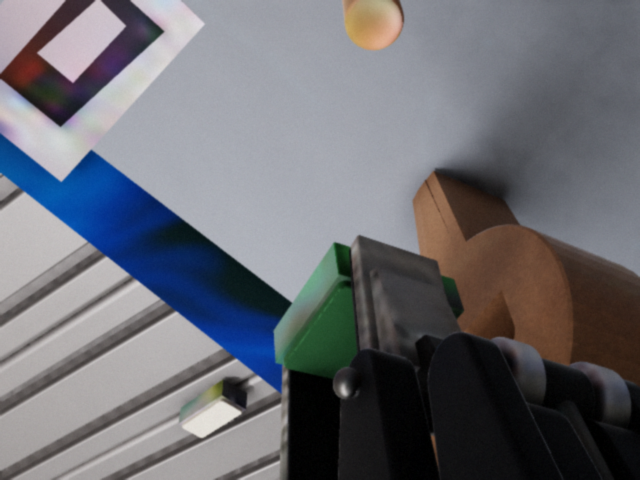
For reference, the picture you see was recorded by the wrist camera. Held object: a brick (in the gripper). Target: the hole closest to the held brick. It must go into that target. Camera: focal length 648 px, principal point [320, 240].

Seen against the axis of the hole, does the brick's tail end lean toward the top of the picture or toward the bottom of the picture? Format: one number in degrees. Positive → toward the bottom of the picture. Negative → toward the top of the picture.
3
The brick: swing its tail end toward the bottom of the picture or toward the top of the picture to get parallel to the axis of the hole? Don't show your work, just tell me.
Up
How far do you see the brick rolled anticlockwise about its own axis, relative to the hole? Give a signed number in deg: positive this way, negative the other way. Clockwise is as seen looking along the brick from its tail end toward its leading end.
-2
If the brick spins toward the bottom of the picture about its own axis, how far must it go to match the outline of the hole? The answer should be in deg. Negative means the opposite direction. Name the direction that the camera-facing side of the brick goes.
-2
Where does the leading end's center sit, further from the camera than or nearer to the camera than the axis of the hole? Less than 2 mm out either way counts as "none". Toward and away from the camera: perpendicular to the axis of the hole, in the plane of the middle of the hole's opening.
Nearer
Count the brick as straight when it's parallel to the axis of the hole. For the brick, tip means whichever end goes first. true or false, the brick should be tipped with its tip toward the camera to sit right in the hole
true
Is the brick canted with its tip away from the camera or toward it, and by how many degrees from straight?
Tip away from the camera, 4°
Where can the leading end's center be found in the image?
[422, 339]
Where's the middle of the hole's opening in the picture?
[469, 354]
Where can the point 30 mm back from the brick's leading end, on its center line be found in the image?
[310, 309]
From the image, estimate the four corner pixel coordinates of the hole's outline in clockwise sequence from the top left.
[501, 289], [517, 334], [437, 416], [428, 371]
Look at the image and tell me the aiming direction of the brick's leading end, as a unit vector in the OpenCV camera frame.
[0.89, 0.28, 0.37]
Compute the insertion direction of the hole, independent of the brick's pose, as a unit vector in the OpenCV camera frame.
[0.90, 0.32, 0.30]
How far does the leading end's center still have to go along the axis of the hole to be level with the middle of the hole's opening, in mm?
21.3 mm
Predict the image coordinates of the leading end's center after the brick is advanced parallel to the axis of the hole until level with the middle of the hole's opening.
[495, 362]
